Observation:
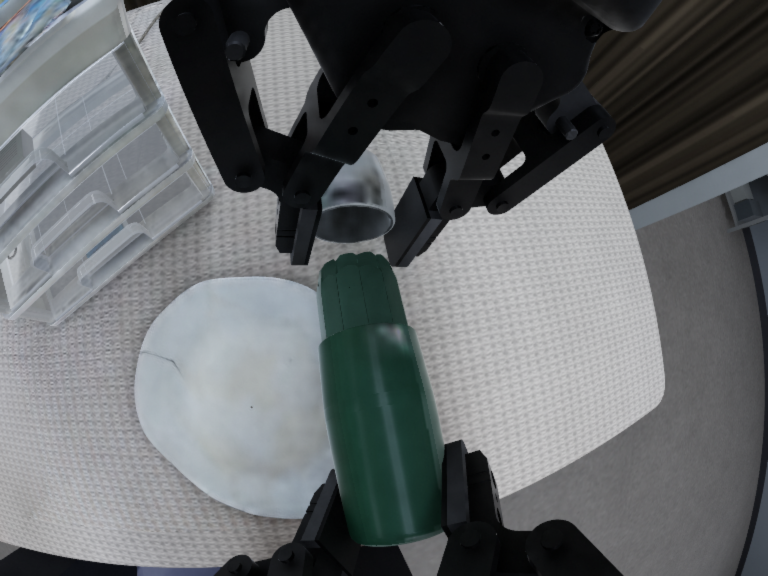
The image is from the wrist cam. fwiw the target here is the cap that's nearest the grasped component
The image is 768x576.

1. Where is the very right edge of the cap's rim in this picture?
[390, 223]
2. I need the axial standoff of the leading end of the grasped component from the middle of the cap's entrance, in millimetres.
21.0 mm
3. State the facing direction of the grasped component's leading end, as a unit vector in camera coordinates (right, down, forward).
[-0.19, -0.86, 0.47]
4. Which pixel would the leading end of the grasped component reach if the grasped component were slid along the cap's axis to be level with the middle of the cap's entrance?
[351, 226]
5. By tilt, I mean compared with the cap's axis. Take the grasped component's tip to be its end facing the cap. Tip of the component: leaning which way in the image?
Left
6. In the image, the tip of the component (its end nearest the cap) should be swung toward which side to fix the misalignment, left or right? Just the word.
right
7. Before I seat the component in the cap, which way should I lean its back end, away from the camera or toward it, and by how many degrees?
Away from the camera, by 13.1 degrees.
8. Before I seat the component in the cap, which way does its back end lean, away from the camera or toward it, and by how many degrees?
Toward the camera, by 13.1 degrees.
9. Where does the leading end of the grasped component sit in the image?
[354, 271]
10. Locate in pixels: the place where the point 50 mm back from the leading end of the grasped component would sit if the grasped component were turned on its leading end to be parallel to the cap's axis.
[364, 395]
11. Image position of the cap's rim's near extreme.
[349, 206]
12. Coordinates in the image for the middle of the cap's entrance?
[350, 225]
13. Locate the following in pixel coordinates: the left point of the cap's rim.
[310, 229]
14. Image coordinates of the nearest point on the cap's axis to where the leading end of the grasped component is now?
[353, 271]
